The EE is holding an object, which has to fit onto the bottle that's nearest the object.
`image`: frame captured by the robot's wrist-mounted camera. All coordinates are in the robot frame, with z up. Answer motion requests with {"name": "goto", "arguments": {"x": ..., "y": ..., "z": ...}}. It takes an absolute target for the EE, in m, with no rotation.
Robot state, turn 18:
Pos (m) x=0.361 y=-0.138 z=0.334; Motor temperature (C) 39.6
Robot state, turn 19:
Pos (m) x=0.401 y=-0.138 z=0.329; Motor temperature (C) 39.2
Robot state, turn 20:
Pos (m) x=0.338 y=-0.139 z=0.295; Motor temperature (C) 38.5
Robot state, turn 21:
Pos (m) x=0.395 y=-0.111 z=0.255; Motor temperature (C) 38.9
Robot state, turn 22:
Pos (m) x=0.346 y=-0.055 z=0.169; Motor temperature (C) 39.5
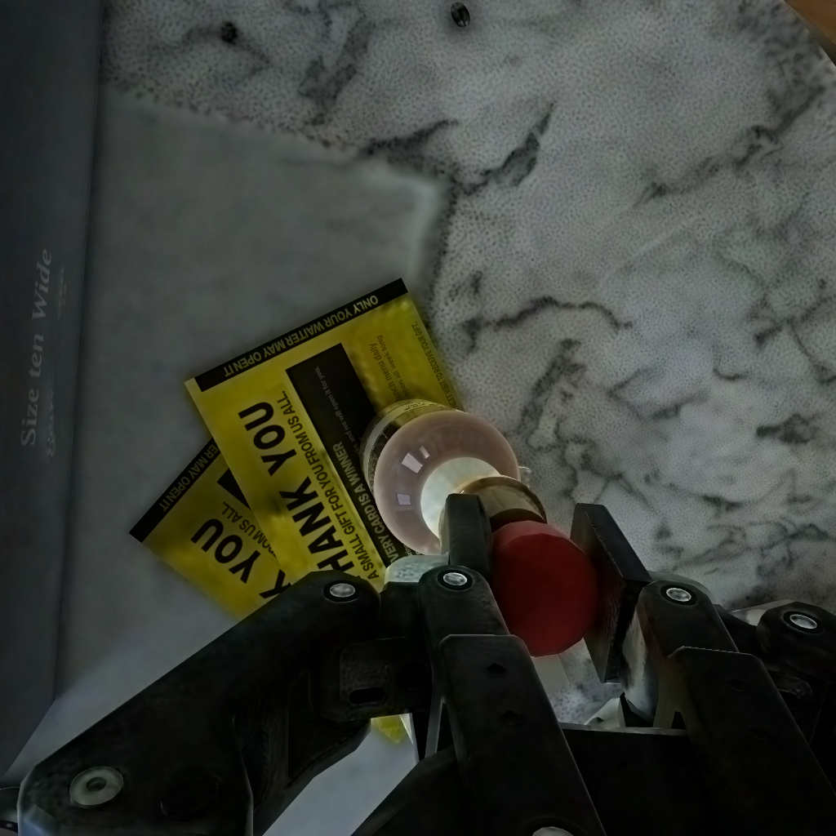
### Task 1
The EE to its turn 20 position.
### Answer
{"name": "goto", "arguments": {"x": 0.338, "y": -0.139, "z": 0.295}}
